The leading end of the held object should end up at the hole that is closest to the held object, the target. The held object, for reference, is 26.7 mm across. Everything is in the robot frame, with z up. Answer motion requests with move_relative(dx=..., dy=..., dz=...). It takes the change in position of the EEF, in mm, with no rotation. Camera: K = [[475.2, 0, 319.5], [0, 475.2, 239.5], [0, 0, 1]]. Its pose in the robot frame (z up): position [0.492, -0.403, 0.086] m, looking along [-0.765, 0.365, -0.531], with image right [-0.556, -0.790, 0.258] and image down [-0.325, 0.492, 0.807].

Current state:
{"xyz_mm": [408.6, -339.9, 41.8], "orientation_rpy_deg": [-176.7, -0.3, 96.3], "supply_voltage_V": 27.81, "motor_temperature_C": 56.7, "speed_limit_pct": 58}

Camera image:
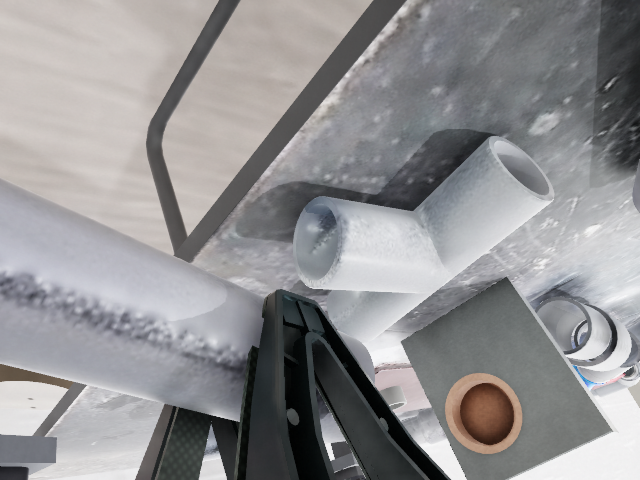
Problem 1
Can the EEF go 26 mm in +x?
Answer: move_relative(dx=26.0, dy=0.0, dz=0.0)

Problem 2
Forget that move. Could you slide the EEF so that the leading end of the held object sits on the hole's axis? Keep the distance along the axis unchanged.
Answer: move_relative(dx=0.0, dy=0.0, dz=0.4)

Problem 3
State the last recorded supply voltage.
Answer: 27.81 V
